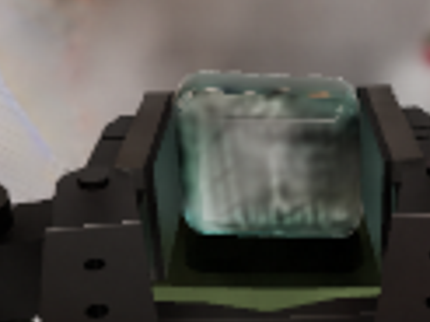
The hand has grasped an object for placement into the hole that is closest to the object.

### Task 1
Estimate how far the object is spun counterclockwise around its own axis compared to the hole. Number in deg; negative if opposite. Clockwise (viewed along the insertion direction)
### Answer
-2

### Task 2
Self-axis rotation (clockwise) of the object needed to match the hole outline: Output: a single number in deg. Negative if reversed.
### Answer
-2

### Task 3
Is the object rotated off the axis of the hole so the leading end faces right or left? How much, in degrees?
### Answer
0°

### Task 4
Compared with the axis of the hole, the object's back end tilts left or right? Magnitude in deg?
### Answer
0°

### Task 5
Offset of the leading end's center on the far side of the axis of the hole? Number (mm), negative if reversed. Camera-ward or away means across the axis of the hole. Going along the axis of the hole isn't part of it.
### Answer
0.1

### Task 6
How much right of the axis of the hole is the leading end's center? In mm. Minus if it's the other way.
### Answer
-0.4

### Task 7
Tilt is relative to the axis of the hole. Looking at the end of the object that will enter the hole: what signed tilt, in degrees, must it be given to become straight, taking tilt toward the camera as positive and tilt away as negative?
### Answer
-5°

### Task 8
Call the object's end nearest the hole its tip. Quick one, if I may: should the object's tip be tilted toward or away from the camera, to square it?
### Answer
Away
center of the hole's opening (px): (273, 247)
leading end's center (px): (272, 224)
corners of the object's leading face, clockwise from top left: (196, 205), (349, 210), (354, 242), (188, 237)
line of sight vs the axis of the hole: 53°
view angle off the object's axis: 60°
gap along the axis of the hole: 6.1 mm
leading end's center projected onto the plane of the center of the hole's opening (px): (271, 247)
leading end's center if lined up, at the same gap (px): (274, 224)
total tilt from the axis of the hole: 5°
